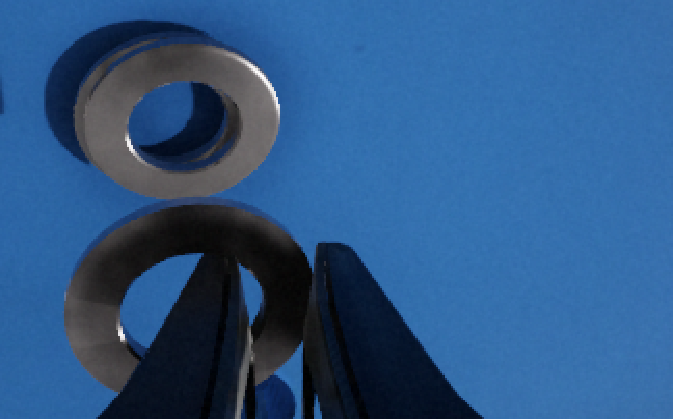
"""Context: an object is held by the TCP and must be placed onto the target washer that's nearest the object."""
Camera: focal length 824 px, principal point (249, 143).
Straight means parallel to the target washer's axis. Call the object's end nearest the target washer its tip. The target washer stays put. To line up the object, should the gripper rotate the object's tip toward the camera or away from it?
Rotate the tip 10.4° toward the camera.
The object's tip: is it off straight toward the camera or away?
Away, by 10.4°.
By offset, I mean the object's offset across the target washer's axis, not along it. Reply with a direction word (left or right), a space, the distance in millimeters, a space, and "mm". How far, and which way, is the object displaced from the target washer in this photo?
left 2.0 mm
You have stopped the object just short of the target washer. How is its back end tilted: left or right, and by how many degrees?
Right, 1.8°
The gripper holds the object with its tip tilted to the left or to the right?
The tip is tilted to the left.
